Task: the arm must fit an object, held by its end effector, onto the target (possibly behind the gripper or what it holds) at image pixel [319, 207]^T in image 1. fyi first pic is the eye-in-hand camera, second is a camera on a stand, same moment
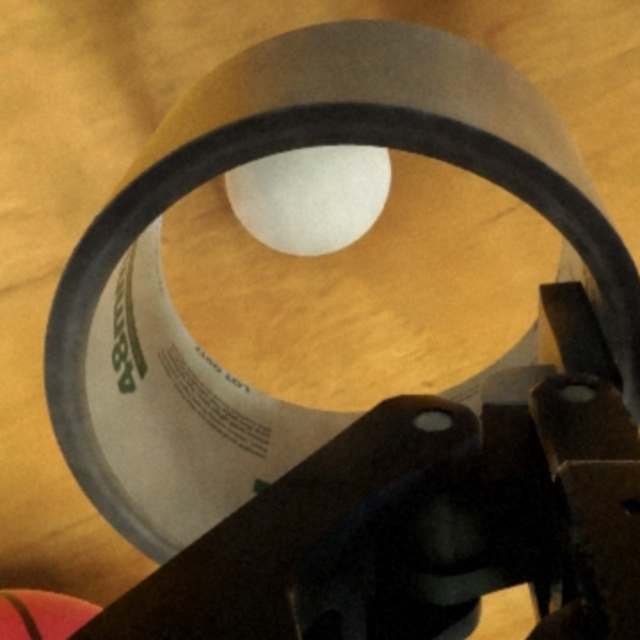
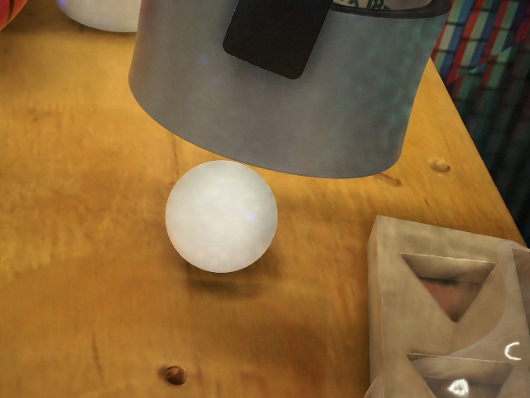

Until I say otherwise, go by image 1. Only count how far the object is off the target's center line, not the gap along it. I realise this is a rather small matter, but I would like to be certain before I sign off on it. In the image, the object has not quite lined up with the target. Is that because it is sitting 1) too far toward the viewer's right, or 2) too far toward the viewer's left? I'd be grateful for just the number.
1
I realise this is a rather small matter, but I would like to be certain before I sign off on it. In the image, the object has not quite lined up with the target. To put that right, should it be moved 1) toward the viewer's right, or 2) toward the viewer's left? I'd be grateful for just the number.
2
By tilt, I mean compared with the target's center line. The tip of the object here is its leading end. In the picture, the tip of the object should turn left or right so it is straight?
left
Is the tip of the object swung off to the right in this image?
Yes.
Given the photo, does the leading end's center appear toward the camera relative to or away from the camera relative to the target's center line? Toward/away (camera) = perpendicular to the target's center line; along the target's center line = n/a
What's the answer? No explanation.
toward
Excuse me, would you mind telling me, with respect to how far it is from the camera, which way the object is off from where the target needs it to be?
Too near the camera
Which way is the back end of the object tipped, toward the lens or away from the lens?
Toward the lens
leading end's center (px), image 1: (358, 241)
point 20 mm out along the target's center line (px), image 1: (331, 249)
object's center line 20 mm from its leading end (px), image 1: (353, 291)
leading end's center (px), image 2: (267, 108)
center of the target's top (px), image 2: (230, 173)
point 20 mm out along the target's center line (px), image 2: (239, 126)
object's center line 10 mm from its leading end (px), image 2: (274, 79)
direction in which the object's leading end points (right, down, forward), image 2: [-0.25, 0.86, 0.44]
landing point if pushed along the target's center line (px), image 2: (249, 186)
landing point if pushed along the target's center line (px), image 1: (335, 175)
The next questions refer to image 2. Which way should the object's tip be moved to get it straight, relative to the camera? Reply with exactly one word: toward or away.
away
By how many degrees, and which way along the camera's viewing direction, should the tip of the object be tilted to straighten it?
12.0° away from the camera
